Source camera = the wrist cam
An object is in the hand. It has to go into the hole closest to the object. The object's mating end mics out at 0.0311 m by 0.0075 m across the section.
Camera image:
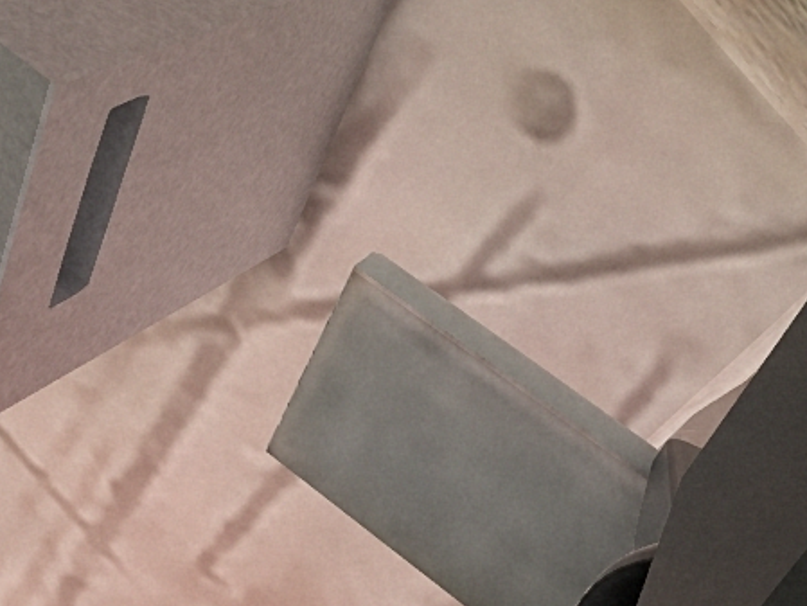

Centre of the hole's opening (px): (97, 205)
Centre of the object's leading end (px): (318, 352)
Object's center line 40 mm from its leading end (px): (572, 539)
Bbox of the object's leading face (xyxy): [263, 250, 374, 449]
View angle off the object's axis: 75°

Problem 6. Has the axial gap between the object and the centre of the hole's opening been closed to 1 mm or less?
No
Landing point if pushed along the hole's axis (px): (114, 195)
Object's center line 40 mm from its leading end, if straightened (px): (568, 545)
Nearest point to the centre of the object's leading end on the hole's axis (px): (303, 363)

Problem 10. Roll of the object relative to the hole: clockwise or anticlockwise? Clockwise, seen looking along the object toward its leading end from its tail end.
Clockwise

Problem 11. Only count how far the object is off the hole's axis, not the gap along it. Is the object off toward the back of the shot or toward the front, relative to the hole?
Toward the back

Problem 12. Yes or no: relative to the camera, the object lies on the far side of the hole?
Yes

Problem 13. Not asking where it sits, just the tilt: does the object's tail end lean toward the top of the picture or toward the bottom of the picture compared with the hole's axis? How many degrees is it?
Up, 1°

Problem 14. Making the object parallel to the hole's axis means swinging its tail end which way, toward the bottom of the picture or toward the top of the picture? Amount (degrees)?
Down, 1°
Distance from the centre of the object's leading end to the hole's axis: 3 mm
